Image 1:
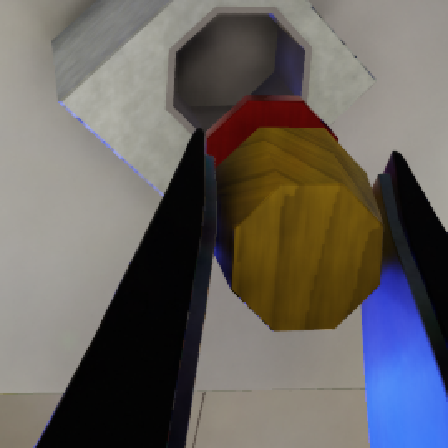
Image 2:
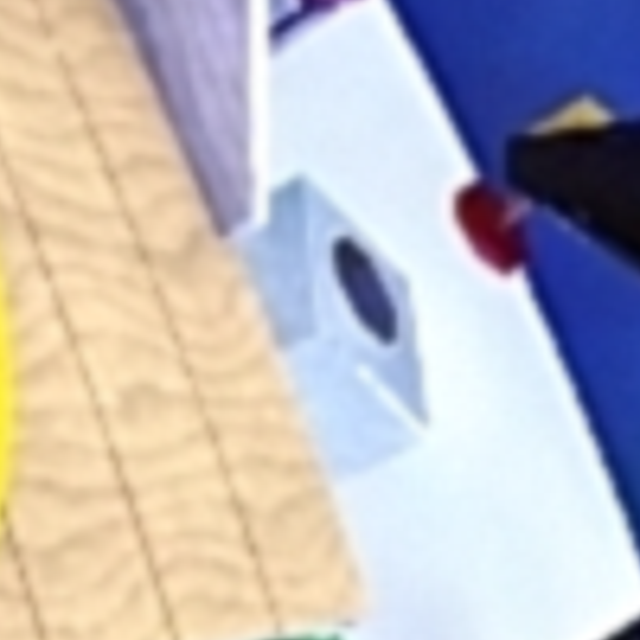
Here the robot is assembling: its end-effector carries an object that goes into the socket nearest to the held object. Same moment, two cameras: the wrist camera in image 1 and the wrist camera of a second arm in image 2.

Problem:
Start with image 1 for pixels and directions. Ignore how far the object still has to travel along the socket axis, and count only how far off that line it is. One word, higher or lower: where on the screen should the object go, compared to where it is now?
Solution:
higher
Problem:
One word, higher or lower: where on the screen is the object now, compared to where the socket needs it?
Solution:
lower
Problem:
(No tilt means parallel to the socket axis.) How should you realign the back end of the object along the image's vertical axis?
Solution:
Tilt it down
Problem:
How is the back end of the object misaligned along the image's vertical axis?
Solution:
Tilted up
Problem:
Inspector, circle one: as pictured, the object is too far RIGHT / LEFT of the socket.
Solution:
Left
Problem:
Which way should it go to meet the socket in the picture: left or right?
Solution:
Right
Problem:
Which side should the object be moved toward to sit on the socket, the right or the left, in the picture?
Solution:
right
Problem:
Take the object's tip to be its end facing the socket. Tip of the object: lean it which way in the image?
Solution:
Left
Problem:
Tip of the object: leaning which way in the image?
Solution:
Right
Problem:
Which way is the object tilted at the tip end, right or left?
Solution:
Right
